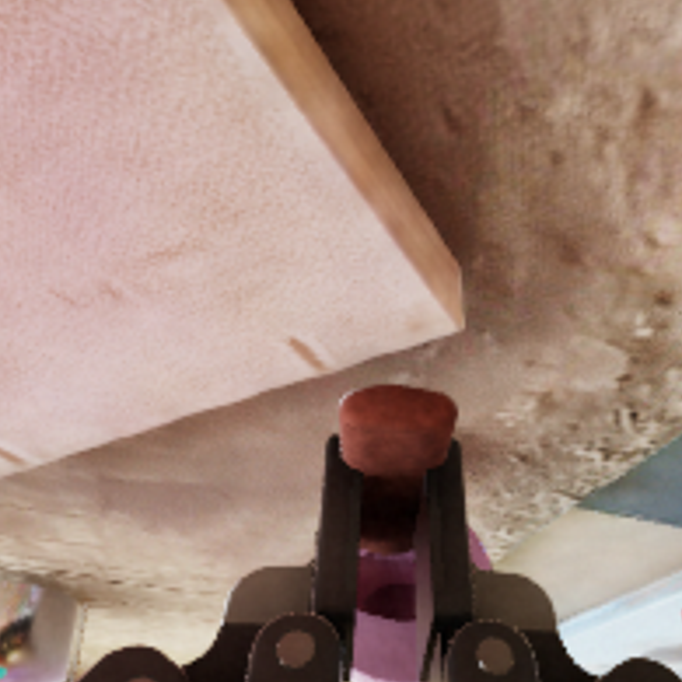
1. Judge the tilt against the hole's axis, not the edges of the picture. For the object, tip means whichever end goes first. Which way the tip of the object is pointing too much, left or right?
It points too much to the left.

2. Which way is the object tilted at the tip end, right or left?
Left

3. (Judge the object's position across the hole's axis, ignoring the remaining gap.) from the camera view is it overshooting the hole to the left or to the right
to the left

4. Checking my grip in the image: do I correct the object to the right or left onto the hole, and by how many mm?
Right, 1 mm

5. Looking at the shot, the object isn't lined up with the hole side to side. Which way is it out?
Left

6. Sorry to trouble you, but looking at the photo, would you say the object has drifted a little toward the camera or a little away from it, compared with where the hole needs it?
away

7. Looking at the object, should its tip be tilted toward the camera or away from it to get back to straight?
away

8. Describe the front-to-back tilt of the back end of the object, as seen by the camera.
Leaning away from the camera

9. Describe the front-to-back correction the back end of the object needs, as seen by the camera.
Leaning toward the camera
